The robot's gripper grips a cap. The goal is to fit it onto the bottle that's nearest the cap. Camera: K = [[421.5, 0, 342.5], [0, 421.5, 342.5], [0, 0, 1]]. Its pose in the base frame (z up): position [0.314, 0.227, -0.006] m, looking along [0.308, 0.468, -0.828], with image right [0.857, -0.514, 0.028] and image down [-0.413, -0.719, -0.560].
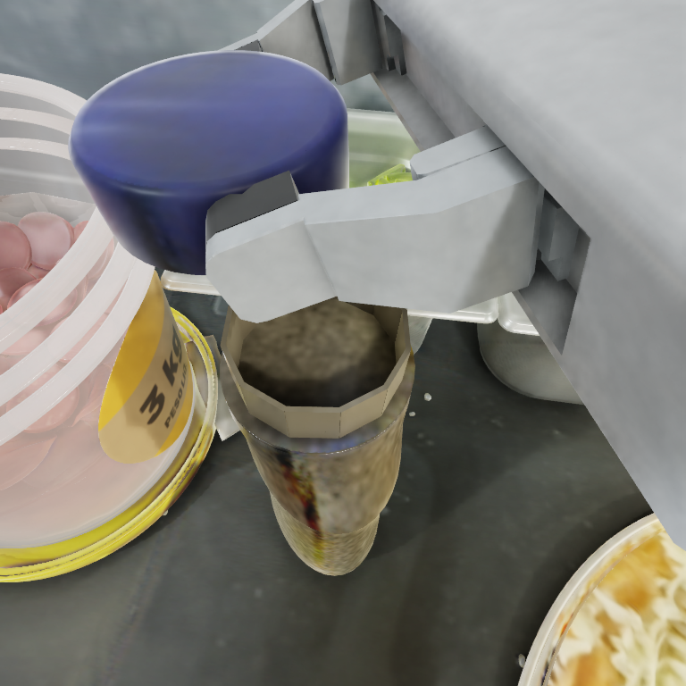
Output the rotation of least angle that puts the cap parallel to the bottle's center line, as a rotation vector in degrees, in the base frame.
[1, 2, 0]
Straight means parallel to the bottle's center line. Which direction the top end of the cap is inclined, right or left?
It is inclined to the left.
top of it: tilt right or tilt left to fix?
right
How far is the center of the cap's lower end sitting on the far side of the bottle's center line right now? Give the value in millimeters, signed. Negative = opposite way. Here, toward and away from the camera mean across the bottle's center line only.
25
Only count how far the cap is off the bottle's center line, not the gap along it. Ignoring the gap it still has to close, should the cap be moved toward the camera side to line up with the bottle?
Yes
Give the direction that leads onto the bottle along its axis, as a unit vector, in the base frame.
[0.00, 0.00, -1.00]
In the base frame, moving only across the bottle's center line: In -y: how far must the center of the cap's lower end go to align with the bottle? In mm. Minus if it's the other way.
29
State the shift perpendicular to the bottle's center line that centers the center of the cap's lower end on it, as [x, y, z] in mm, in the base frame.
[6.8, -29.1, 0.0]
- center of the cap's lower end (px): x=231, y=191
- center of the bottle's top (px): x=316, y=327
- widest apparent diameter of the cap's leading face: 240 px
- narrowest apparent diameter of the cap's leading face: 147 px
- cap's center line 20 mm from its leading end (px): x=208, y=107
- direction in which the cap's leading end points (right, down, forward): [0.02, 0.56, 0.83]
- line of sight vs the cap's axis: 55.3 degrees
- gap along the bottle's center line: 26 mm
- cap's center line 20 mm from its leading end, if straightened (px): x=213, y=107
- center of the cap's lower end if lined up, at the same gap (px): x=314, y=256
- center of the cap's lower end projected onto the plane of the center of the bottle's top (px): x=248, y=267
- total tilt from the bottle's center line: 2.6 degrees
